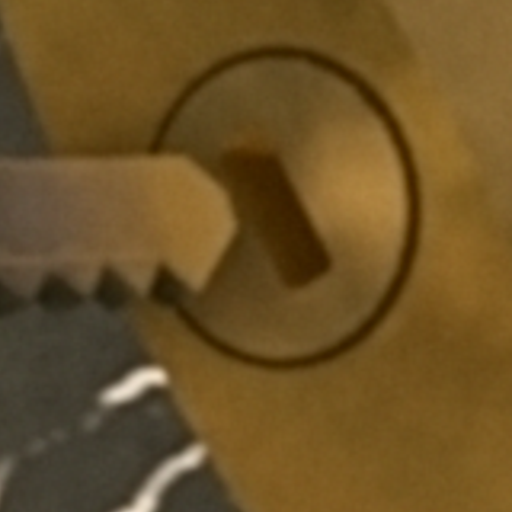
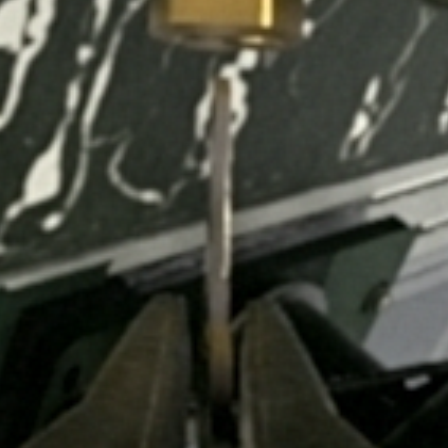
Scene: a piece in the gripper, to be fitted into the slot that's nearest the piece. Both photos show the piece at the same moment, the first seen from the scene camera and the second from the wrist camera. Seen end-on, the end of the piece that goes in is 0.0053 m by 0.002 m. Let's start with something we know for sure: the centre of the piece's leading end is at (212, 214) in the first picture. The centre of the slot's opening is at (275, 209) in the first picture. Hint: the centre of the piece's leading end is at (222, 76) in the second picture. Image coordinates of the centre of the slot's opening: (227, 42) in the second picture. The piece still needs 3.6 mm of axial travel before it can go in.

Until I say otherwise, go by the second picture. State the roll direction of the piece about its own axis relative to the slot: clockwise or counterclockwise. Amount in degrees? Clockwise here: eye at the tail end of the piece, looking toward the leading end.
clockwise, 7 degrees

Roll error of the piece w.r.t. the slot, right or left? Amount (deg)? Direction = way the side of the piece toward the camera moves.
right, 7 degrees

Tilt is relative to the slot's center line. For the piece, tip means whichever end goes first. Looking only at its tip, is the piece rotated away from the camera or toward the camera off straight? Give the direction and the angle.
Away from the camera, 2°

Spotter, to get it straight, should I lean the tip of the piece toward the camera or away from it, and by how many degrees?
Toward the camera, 2°

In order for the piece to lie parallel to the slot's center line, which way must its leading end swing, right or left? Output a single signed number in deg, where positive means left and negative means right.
-1

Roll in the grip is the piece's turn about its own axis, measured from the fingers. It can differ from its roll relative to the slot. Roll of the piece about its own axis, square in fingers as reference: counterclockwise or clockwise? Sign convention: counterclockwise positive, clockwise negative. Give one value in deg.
-5

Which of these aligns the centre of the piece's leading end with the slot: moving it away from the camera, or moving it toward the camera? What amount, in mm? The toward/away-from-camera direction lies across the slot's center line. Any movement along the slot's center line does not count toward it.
away, 0.3 mm

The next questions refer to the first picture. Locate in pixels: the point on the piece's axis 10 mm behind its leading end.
(58, 222)

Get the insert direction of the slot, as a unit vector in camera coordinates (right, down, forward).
[0.59, -0.19, 0.79]

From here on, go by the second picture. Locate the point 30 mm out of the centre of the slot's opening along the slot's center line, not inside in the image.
(216, 331)

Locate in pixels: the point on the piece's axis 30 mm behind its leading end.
(213, 367)

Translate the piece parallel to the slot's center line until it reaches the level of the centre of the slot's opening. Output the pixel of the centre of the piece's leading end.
(223, 42)

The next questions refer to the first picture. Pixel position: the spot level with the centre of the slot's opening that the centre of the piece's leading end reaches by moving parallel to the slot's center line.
(262, 207)
